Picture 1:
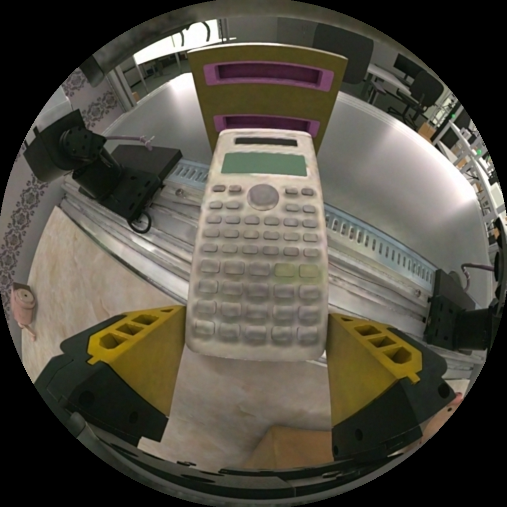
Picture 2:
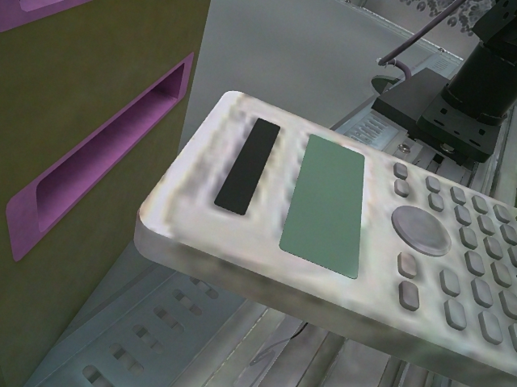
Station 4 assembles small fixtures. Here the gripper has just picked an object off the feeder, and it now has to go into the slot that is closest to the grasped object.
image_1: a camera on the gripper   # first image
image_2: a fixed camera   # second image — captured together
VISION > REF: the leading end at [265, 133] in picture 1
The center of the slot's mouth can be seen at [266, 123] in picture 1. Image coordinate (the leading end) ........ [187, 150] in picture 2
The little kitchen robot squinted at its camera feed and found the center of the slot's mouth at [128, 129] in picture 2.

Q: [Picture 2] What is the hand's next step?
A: It's lined up and straight, so push it straight in.

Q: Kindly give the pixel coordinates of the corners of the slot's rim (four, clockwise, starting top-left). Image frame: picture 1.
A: [222, 116], [311, 121], [307, 135], [224, 130]

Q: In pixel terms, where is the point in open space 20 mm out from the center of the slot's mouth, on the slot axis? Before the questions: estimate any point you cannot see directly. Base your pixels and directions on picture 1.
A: [265, 134]

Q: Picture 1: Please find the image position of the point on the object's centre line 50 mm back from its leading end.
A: [264, 171]

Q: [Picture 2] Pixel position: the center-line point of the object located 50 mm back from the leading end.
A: [330, 209]

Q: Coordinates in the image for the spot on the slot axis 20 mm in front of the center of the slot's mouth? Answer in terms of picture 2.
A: [185, 153]

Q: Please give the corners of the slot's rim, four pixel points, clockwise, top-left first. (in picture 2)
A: [35, 185], [185, 61], [177, 99], [39, 235]

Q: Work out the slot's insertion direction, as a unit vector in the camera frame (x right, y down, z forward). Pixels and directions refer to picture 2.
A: [-0.92, -0.39, 0.00]

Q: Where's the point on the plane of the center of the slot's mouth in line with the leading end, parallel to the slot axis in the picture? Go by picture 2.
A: [128, 125]

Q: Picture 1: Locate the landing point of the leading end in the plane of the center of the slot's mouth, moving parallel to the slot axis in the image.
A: [266, 122]
